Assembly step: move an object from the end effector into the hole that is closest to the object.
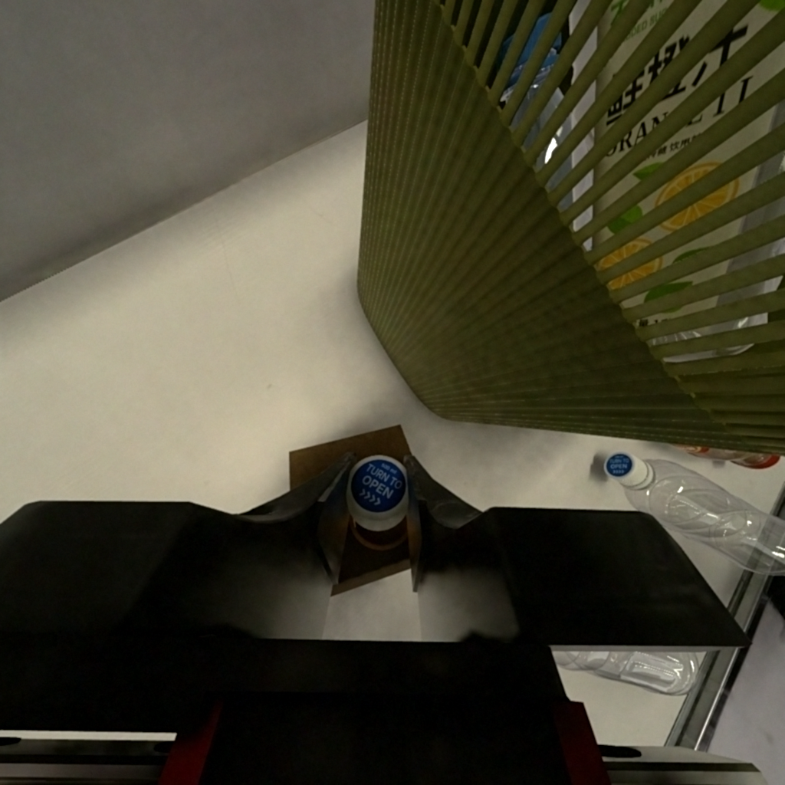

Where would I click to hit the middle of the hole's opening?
(382, 512)
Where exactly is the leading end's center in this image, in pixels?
(378, 497)
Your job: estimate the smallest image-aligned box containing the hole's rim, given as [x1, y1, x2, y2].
[353, 484, 411, 545]
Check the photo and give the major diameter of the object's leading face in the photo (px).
63
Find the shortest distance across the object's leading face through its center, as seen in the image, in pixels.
62
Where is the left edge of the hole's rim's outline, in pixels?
(353, 517)
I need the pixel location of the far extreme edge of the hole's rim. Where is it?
(378, 484)
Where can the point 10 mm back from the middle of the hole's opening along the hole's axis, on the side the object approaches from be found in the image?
(381, 505)
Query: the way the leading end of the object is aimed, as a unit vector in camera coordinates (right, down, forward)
[-0.03, 0.69, 0.72]
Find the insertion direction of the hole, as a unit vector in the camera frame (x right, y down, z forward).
[0.02, 0.69, 0.72]
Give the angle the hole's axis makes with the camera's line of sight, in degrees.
19
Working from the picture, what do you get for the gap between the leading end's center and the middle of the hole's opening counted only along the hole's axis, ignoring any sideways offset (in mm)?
22.2
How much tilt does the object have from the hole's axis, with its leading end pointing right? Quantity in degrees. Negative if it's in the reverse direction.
-3
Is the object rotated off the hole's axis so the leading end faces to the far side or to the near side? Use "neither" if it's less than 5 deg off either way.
neither
